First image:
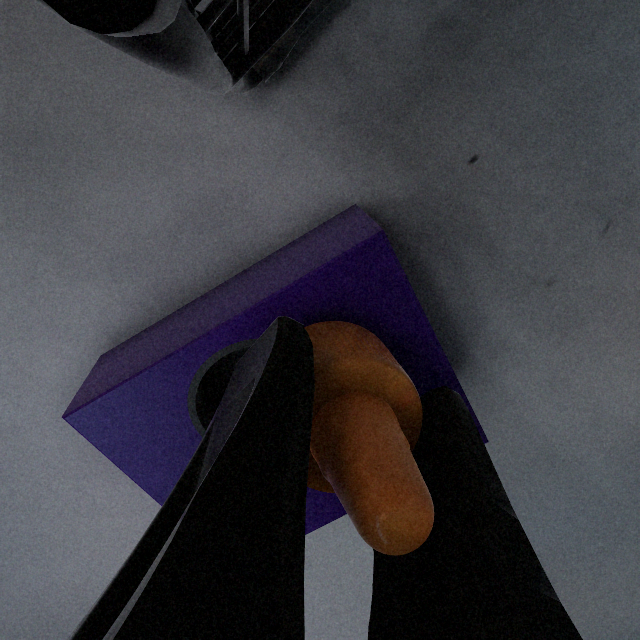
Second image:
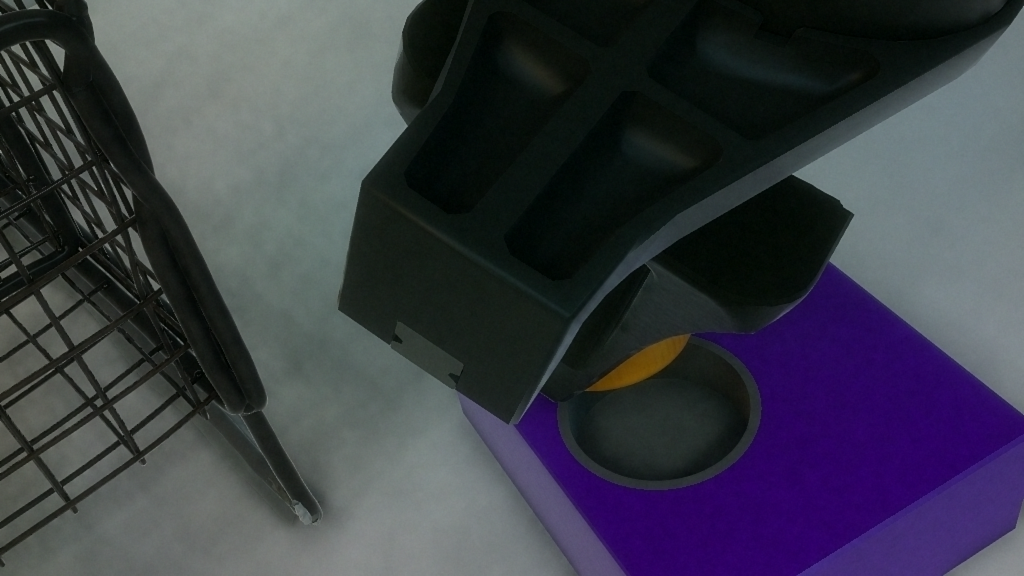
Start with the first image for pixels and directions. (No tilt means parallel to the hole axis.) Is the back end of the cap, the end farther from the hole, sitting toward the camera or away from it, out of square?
Toward the camera

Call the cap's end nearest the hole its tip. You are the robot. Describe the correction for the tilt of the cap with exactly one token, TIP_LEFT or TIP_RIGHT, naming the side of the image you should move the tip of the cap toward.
TIP_RIGHT

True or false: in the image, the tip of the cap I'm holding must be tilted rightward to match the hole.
True

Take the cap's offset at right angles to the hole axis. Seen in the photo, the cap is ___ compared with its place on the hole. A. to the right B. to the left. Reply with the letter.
A

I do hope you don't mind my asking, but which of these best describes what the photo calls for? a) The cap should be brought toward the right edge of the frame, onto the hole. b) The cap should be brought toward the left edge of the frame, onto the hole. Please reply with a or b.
b

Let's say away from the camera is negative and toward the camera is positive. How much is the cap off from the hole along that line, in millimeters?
+5.8 mm
